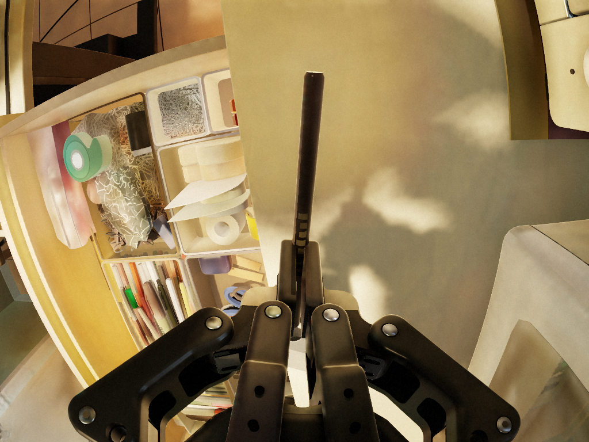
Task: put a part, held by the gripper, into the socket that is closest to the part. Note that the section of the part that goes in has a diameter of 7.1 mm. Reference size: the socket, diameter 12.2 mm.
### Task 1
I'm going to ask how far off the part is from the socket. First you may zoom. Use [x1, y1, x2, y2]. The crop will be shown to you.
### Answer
[250, 280, 350, 380]
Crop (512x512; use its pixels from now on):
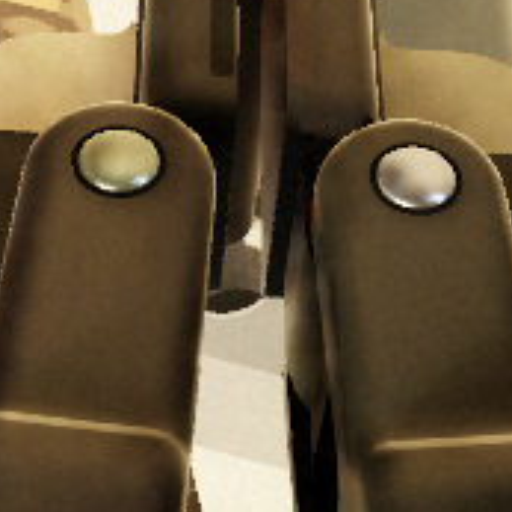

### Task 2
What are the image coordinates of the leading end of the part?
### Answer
x=218, y=258

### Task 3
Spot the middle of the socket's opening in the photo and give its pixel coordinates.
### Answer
x=222, y=262

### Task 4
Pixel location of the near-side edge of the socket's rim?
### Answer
x=233, y=312

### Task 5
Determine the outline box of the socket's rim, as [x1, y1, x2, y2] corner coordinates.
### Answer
[167, 212, 279, 313]

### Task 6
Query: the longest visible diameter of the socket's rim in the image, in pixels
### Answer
112 px

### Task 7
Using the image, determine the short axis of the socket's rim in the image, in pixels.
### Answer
100 px

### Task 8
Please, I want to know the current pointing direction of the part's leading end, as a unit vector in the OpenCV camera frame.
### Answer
[-0.06, 0.85, 0.53]

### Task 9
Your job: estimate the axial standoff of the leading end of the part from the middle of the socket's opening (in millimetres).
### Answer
1.7 mm

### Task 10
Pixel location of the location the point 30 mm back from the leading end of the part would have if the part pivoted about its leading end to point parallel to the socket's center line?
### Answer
x=191, y=124

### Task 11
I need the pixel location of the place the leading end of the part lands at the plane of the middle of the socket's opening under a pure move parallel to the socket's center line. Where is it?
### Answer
x=219, y=264

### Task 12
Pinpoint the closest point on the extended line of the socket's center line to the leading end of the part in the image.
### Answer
x=221, y=256

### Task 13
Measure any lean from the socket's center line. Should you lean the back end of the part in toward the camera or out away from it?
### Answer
toward

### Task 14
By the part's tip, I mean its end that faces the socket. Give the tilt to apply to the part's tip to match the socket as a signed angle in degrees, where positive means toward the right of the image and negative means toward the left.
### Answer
+10°
